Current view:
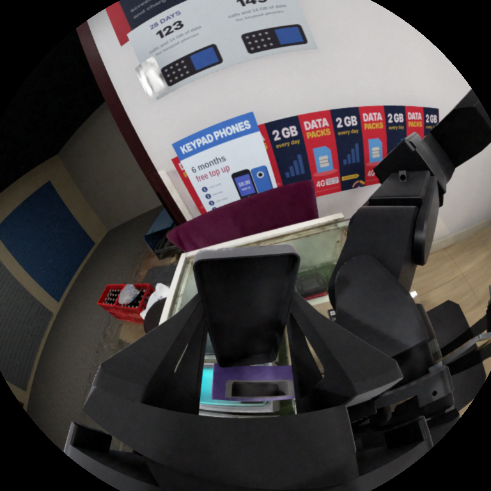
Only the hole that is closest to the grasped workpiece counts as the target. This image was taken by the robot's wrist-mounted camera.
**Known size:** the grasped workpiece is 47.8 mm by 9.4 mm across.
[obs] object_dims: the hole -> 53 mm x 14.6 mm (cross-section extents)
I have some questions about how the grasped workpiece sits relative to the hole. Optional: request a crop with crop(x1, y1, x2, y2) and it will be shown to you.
crop(200, 230, 420, 450)
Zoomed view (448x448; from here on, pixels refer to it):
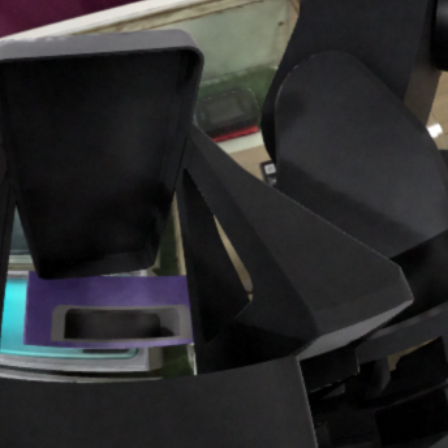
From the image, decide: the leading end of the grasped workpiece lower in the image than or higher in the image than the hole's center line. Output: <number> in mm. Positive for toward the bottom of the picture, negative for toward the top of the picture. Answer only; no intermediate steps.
-24.9
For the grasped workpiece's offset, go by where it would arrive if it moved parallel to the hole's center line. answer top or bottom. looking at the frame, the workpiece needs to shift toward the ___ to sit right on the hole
bottom
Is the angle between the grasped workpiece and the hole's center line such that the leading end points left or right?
right
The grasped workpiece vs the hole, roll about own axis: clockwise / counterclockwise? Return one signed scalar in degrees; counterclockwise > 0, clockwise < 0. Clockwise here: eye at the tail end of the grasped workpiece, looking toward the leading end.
6.5
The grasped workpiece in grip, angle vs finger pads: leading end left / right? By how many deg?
0.6° right
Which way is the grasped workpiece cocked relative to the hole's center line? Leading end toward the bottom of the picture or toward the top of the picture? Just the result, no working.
down
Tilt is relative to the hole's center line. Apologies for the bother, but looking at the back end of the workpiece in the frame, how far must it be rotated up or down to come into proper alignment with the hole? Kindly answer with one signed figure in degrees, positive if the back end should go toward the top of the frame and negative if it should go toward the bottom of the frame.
-12.5°
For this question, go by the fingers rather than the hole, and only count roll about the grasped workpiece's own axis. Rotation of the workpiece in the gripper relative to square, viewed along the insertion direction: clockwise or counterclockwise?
Counterclockwise
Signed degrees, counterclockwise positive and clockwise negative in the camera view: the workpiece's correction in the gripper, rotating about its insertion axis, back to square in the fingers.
-6.5°
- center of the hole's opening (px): (124, 324)
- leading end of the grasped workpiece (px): (95, 266)
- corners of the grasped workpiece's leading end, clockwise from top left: (41, 261), (145, 251), (149, 268), (42, 280)
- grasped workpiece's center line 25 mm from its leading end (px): (95, 240)
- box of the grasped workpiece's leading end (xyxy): [41, 251, 149, 280]
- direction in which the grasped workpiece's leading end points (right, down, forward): [0.00, 0.85, 0.52]
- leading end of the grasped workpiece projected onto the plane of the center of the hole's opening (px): (88, 273)
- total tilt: 16.0°
